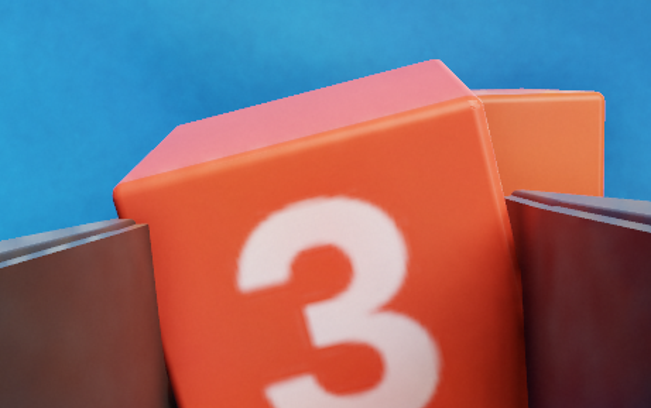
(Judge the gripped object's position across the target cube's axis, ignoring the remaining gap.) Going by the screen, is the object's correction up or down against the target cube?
The correction is down on the screen.
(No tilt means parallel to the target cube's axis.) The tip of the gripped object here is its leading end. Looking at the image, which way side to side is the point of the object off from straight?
Right
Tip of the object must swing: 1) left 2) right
1
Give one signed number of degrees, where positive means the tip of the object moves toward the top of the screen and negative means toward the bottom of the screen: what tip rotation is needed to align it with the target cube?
-7
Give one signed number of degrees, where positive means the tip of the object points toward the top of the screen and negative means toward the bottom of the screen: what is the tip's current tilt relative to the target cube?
7
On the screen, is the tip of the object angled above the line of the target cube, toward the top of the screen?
Yes
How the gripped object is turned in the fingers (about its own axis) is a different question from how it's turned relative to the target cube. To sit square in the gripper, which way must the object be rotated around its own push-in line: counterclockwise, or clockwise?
It must be rotated clockwise, by 11 degrees.
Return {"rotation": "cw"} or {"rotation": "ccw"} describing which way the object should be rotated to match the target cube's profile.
{"rotation": "cw"}
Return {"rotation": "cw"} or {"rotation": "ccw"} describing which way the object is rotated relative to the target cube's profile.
{"rotation": "ccw"}
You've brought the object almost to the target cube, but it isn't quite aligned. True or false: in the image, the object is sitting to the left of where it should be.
True
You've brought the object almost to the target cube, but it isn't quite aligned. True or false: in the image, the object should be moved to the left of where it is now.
False
